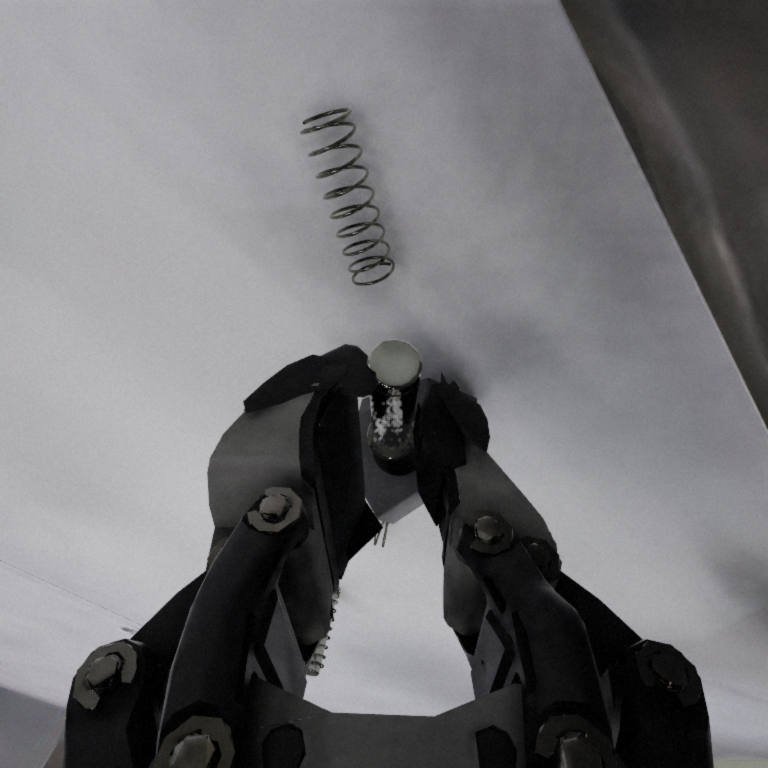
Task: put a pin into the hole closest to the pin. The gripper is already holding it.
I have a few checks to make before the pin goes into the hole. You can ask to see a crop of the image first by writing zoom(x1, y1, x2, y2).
zoom(260, 320, 470, 530)
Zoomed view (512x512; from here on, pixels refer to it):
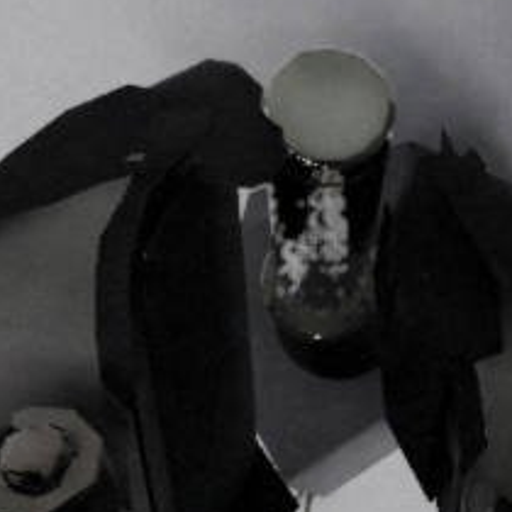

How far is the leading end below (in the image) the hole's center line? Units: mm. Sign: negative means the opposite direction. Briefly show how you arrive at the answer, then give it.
Leading end at (320, 285), hole at (341, 308)
Gap along the axis ≈ 12.3 mm
Pushed straight in, it lands at (343, 307)
Its miss has a component of 1.3 px toward the top of the picture
Scale that way ≈ 6.76 px/mm
Offset = 1.3 / 6.76 = 0.2 mm
Answer: -0.2

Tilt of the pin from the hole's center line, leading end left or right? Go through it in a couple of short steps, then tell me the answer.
Leading end at (320, 285)
50 mm back along its center line: (326, 140)
If it were straight, that would be at (178, 152)
The difference has a component of 142.1 px right
At about 10.09 px/mm, that's 142.1 / 10.09 = 14.1 mm
Its tail end leans asin(14.1 / 50) = 16° that way, so its leading end points left
Answer: left
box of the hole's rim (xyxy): [274, 240, 411, 379]
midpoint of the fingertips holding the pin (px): (324, 205)
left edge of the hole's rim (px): (274, 313)
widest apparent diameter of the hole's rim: 142 px
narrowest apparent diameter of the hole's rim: 133 px
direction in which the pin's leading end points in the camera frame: [0.00, 0.38, 0.93]
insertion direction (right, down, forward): [0.29, 0.36, 0.89]
